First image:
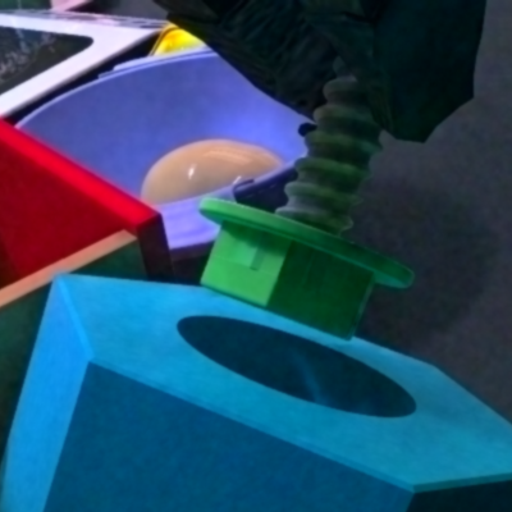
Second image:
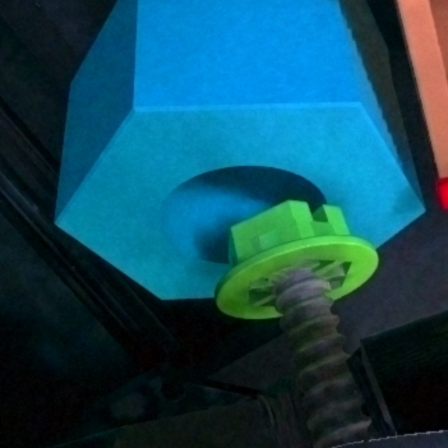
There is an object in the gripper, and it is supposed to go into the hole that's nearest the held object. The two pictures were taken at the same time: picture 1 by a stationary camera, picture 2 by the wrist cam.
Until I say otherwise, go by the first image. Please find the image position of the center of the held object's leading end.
(276, 314)
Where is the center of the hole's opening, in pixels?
(295, 362)
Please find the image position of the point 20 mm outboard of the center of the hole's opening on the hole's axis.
(342, 235)
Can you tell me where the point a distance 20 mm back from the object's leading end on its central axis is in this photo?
(324, 192)
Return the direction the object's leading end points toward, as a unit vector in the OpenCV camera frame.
[-0.35, 0.93, 0.11]
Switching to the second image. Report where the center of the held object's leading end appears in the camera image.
(282, 230)
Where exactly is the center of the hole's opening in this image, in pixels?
(243, 219)
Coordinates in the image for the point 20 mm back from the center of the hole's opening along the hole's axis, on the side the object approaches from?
(249, 300)
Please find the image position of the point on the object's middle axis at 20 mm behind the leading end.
(307, 317)
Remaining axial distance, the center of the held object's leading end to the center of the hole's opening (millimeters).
4.7 mm
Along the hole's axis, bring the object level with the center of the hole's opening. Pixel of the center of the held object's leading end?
(280, 212)
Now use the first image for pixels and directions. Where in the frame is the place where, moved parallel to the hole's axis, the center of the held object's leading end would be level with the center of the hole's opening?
(266, 341)
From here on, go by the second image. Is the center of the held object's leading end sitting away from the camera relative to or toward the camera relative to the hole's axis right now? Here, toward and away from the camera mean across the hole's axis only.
toward
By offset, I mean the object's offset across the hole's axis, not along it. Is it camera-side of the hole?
Yes.
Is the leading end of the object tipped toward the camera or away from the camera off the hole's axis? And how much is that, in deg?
7° toward
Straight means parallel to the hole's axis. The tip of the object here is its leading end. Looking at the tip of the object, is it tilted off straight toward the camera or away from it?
Toward
